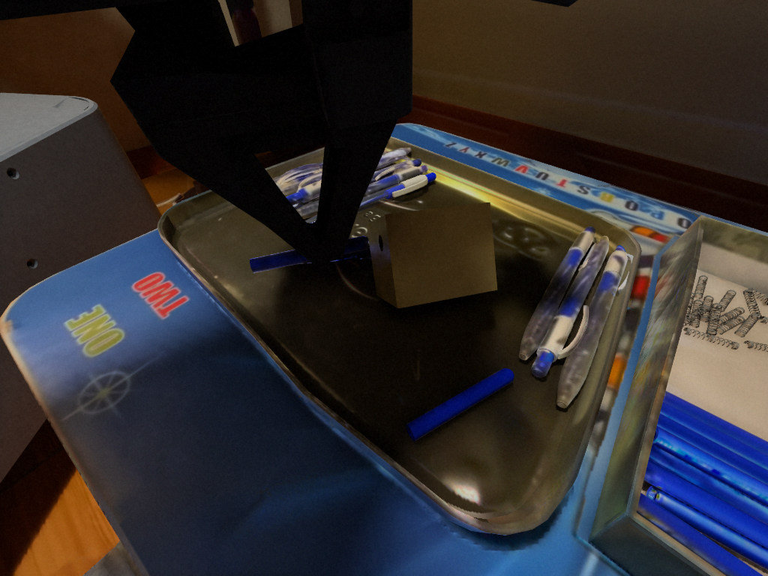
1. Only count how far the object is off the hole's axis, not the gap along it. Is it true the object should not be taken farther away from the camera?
Yes

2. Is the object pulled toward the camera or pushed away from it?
pushed

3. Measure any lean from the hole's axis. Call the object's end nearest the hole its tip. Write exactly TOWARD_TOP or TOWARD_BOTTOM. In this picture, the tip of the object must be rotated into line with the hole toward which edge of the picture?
TOWARD_BOTTOM

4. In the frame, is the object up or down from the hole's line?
It's up from the line in the frame.

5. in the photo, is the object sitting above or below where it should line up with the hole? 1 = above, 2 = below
1
